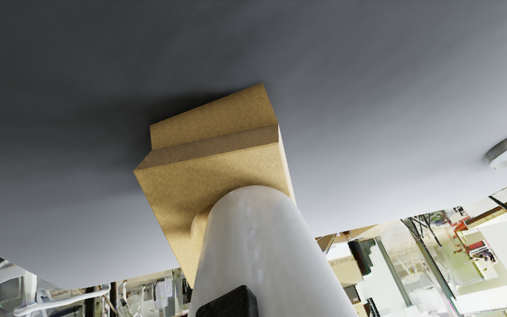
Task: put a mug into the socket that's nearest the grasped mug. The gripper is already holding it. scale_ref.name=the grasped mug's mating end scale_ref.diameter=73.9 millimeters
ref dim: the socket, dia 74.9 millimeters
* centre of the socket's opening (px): (235, 237)
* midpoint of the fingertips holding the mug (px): (234, 310)
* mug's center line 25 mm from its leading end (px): (257, 248)
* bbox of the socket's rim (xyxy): [190, 200, 281, 269]
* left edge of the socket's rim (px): (190, 231)
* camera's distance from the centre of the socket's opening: 24.6 cm
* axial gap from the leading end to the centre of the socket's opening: 0.9 cm
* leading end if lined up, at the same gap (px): (234, 245)
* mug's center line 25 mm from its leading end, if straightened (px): (251, 250)
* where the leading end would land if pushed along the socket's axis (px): (254, 218)

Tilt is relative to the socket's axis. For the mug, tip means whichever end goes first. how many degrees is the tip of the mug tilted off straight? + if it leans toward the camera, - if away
-7°

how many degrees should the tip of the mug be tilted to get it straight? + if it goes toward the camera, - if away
+7°

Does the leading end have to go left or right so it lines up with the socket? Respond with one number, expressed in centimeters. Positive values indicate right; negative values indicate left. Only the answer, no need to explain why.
-1.3

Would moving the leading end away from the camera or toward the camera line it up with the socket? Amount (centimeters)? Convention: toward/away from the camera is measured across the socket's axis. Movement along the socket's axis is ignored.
away, 2.2 cm

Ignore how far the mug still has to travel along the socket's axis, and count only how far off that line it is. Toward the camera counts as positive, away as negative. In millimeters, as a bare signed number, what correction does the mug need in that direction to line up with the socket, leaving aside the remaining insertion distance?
-22

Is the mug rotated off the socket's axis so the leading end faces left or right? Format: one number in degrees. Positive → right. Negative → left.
-8

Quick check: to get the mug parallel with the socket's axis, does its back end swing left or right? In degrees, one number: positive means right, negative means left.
-8
